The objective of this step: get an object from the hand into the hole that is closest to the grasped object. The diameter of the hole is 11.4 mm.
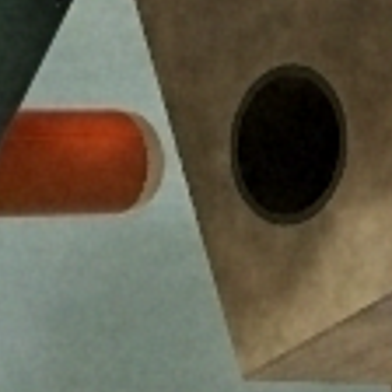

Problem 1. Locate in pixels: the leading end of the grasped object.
(136, 161)
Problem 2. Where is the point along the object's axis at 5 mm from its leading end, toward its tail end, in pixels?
(88, 162)
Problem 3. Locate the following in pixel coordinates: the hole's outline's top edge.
(293, 74)
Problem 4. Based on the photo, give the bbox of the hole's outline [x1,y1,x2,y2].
[237, 75, 339, 214]
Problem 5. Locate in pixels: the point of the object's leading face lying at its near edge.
(171, 165)
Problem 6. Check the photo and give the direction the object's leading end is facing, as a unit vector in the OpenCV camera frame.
[0.70, -0.04, 0.71]
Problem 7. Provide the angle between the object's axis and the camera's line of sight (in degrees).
47
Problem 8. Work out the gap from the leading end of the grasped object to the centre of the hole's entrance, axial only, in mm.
17
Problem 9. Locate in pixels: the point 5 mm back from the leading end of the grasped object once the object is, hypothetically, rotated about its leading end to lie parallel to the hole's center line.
(90, 158)
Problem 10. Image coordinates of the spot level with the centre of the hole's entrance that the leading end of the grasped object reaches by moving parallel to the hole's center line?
(282, 173)
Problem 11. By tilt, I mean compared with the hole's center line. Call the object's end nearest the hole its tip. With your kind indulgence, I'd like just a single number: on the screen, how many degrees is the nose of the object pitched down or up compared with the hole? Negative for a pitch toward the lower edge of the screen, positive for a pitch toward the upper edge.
+4°
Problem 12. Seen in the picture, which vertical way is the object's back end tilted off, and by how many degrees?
Down, 4°
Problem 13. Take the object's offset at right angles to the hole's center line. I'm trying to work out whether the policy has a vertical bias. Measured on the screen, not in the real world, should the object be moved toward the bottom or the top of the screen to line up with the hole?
Top
